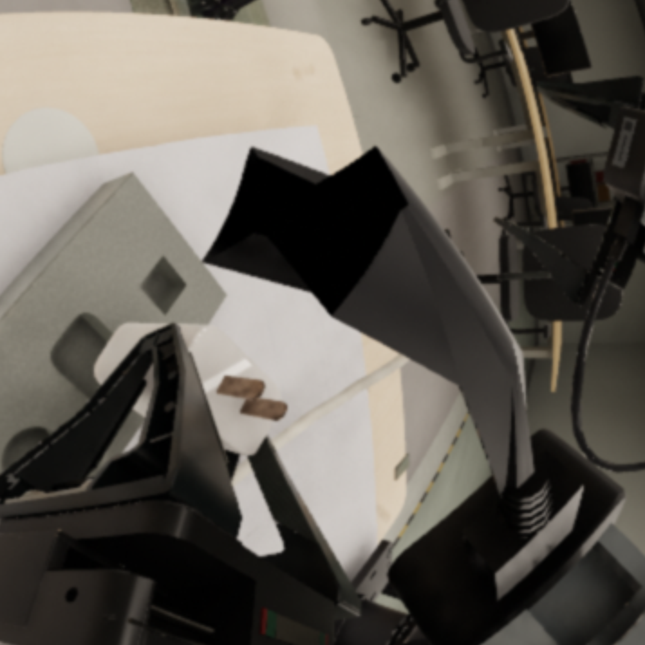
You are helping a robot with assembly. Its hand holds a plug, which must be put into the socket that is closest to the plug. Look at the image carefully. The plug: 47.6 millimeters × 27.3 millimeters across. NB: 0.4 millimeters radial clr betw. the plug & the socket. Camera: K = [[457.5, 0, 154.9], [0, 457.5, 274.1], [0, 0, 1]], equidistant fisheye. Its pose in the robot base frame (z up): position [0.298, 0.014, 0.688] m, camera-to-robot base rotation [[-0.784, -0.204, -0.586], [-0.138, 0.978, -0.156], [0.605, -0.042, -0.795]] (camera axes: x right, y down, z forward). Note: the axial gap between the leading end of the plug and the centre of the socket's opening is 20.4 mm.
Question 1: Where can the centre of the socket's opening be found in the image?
[103, 368]

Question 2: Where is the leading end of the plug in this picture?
[145, 378]

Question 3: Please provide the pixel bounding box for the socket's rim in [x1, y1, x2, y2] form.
[43, 305, 154, 425]

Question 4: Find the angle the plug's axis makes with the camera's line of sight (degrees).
34.7°

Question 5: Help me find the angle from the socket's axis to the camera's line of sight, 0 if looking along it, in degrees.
31.7°

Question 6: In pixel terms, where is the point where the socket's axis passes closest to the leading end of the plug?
[130, 374]

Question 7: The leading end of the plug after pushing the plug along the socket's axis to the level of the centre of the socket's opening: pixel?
[118, 371]

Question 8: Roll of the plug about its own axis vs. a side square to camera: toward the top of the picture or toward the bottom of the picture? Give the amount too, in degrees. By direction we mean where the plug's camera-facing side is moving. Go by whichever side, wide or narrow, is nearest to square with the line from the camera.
Up, 23.0°

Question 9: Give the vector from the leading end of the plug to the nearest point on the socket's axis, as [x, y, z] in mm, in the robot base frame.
[7.8, -0.9, 0.0]

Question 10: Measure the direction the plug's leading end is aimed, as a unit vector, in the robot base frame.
[-0.04, 0.02, -1.00]

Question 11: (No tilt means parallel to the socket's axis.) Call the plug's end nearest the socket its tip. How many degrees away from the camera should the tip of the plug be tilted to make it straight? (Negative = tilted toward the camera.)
-2.5°

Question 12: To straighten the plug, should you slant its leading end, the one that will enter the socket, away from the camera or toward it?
toward

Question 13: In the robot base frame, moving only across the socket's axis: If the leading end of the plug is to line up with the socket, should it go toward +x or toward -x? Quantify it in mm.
+x, 7.8 mm

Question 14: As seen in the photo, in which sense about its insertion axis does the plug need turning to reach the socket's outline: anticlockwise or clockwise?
clockwise

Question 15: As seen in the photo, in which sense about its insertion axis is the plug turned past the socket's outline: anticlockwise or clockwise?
anticlockwise

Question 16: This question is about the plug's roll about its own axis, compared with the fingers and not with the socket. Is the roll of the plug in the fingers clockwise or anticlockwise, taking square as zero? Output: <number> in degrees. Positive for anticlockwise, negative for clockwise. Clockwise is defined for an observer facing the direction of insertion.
+5.1

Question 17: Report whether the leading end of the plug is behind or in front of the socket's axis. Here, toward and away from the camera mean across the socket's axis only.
Behind

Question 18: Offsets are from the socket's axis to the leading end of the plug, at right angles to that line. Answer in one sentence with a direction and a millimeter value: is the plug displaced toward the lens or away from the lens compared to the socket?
It is displaced 7.8 mm away from the lens.

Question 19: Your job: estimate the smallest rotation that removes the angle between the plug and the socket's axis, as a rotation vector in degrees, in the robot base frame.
[-1, -2, 0]
